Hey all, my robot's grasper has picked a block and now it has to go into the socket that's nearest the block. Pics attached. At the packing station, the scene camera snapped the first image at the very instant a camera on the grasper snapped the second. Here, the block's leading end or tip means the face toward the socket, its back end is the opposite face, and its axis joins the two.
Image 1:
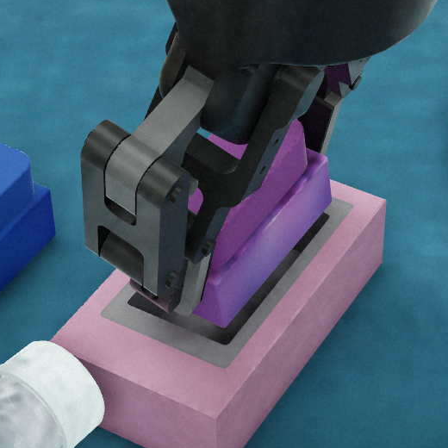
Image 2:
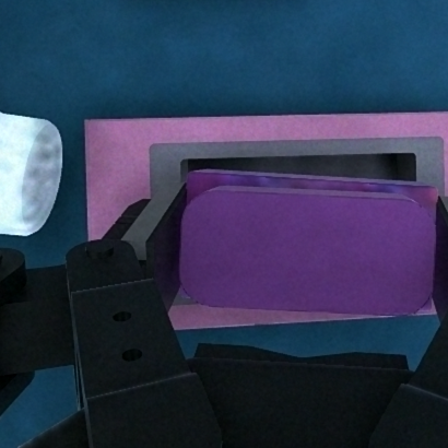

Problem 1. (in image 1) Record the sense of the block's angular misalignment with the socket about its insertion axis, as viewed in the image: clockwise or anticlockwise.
clockwise
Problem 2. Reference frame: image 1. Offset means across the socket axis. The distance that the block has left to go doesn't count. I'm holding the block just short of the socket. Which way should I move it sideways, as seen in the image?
Left.
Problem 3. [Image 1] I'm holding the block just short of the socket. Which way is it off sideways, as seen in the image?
Right.
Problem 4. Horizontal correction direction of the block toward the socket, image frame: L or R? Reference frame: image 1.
L
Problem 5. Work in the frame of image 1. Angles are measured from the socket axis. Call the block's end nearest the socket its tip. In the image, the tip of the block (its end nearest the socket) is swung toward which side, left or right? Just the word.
right
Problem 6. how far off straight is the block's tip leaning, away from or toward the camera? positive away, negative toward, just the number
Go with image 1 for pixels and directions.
+4°
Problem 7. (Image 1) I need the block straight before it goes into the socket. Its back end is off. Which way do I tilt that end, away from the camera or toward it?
Away from the camera.
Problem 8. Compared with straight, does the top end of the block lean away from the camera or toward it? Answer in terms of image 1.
toward
